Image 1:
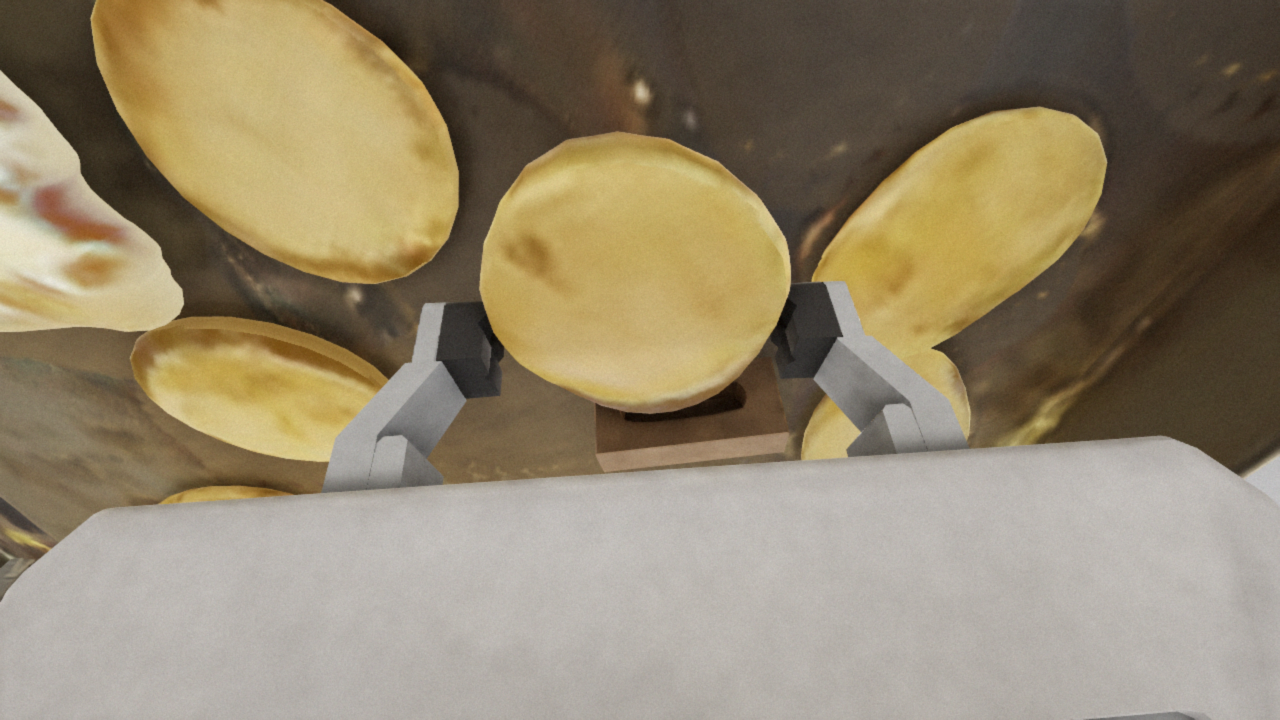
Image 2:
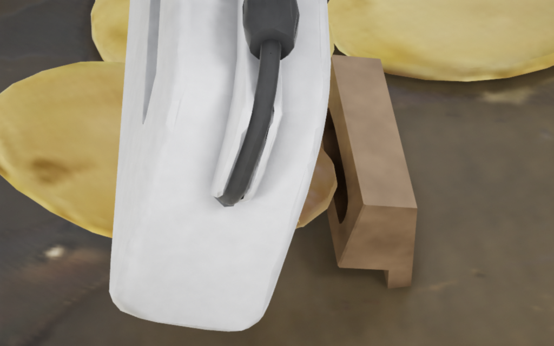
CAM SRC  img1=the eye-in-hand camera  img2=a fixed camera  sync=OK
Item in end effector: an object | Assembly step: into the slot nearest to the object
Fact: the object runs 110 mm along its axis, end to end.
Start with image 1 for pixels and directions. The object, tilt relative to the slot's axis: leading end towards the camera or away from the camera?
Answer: Away
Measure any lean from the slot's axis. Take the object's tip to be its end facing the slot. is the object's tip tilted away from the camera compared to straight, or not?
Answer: yes
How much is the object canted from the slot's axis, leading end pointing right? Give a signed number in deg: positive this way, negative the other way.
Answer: 0
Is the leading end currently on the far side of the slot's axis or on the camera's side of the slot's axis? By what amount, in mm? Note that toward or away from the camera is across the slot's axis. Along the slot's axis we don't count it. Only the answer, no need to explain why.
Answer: Camera's side, 0.5 mm
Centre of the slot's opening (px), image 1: (682, 402)
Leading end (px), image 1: (661, 404)
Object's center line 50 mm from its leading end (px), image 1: (646, 334)
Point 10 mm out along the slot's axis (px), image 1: (680, 388)
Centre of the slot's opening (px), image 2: (334, 163)
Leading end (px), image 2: (334, 178)
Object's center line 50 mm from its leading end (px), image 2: (179, 155)
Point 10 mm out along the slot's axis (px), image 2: (303, 161)
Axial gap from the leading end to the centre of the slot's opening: 1.3 mm
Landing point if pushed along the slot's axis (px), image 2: (338, 178)
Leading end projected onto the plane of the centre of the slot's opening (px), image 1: (661, 406)
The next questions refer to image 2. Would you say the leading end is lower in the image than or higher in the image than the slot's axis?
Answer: Lower
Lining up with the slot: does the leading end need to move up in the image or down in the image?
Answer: Up
